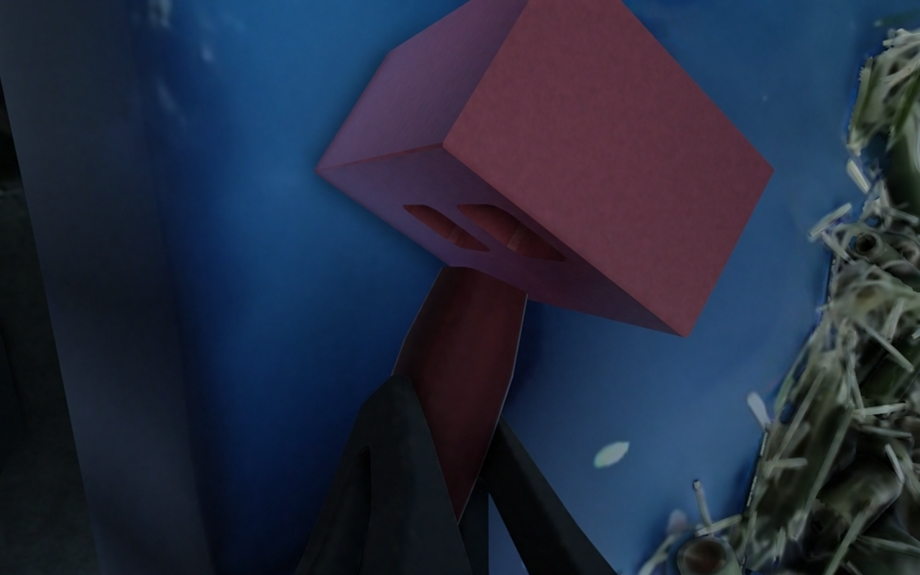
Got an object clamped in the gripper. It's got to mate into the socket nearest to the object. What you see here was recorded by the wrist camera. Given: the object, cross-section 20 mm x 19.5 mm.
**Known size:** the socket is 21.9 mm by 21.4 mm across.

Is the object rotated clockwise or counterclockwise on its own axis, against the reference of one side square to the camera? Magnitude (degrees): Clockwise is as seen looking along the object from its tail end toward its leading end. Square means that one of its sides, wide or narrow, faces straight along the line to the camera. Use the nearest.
clockwise, 29.0°
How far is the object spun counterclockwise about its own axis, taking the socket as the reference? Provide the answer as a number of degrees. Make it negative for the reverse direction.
0.5
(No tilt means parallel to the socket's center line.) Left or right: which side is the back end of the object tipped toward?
Right
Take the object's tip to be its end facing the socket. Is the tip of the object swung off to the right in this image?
No.
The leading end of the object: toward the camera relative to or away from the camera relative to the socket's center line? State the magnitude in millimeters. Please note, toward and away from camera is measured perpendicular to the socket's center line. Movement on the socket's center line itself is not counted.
away, 2 mm
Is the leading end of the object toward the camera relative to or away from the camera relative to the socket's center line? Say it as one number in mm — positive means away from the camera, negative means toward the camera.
2
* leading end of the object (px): [484, 280]
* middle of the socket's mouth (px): [510, 232]
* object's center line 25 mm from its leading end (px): [445, 392]
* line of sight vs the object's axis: 80.4°
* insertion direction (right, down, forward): [0.50, -0.86, 0.14]
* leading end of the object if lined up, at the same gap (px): [484, 278]
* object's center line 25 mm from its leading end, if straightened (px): [425, 383]
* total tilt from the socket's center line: 10.6°
